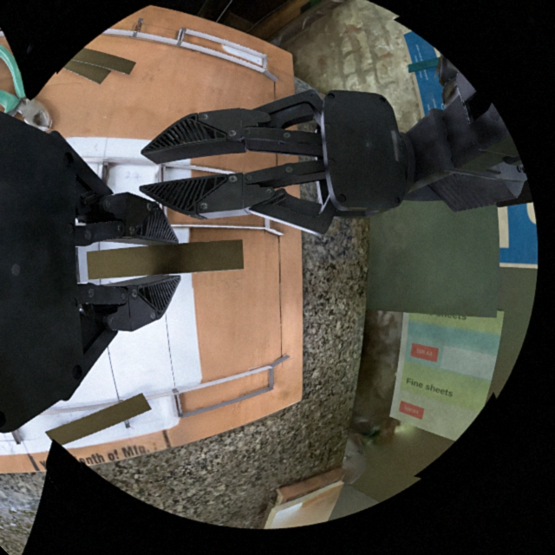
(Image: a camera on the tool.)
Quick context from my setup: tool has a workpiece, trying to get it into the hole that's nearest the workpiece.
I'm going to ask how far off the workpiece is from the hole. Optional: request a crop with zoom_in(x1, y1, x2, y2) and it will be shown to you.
zoom_in(40, 180, 200, 340)
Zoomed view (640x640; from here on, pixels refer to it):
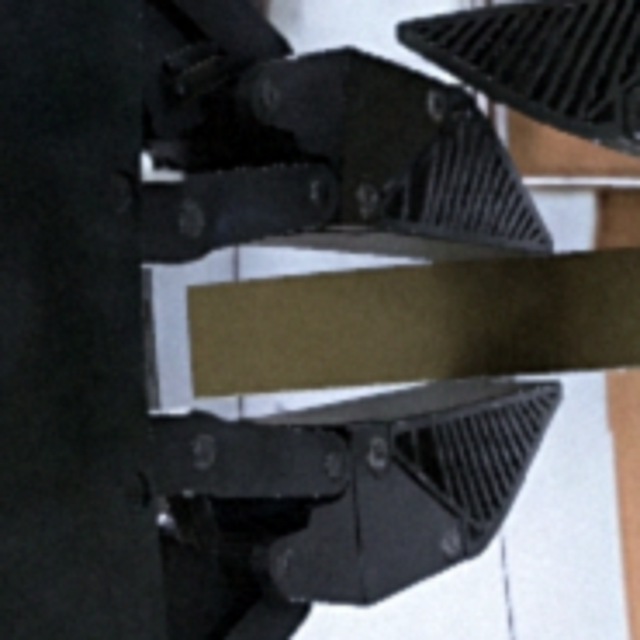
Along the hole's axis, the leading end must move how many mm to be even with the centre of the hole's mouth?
13.7 mm
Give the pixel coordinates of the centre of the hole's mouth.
(150, 357)
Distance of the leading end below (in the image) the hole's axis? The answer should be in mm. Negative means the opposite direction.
-2.1
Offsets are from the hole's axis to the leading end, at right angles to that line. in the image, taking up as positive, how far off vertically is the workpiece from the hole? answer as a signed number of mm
+2.1 mm
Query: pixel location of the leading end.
(189, 343)
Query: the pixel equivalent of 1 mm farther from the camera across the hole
2.1
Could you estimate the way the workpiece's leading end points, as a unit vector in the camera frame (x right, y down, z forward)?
[-0.98, 0.07, -0.21]
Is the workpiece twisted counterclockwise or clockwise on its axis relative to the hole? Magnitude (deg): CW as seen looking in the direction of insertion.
0 degrees
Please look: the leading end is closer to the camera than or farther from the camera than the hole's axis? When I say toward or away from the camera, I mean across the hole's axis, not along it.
Closer
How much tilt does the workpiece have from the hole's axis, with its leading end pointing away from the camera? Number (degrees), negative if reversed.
+1
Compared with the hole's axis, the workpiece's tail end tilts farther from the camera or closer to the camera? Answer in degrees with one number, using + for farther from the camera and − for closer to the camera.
-1
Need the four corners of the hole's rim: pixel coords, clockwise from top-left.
(144, 299), (148, 299), (157, 414), (153, 415)
